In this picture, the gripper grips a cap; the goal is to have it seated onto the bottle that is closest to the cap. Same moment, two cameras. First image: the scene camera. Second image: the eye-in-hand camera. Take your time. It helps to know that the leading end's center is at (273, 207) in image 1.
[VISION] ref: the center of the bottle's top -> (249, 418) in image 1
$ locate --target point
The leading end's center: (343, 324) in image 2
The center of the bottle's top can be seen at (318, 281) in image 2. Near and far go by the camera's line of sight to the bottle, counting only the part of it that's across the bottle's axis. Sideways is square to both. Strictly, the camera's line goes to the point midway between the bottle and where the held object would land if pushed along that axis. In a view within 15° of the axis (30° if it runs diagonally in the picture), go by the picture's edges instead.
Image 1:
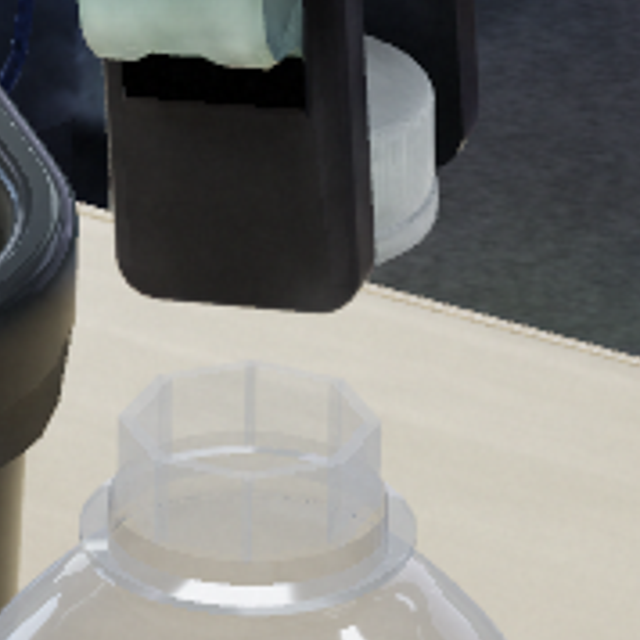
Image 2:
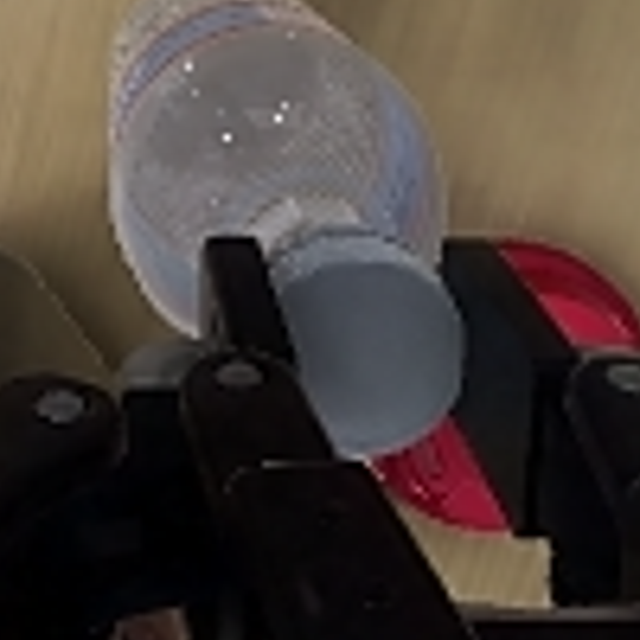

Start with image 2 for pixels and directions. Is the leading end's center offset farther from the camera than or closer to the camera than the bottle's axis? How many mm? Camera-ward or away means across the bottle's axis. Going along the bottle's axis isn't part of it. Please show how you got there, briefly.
Image 2: leading end at (343, 324), bottle at (318, 281)
Image 1: leading end at (273, 207), bottle at (249, 418)
Let g be the gap along the axis, d the offset away from image 2's camera, and s the offset to the right in image 2
s ≈ 0.6 mm
In image 2 it looks 6.6 mm out along the axis: 0.38 g + 0.92 d = 6.6
In image 1 it looks 18.8 mm out along the axis: 0.89 g - 0.08 d - 0.45 s = 18.8
Solving: g = 21.3 mm, d = -1.6 mm
So: Closer, 1.6 mm
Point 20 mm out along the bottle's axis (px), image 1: (252, 219)
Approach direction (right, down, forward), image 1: [0.01, 0.89, 0.46]
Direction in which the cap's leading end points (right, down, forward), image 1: [-0.01, 0.88, 0.47]
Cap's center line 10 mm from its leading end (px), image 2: (358, 353)
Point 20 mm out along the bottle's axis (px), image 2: (342, 332)
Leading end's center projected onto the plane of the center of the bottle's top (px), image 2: (317, 270)
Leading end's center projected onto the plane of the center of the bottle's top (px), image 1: (269, 420)
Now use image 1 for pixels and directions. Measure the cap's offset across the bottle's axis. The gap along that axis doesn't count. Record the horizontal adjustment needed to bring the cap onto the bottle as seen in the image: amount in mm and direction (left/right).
1.8 mm left
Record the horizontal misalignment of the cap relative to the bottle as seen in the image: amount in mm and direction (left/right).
1.8 mm right
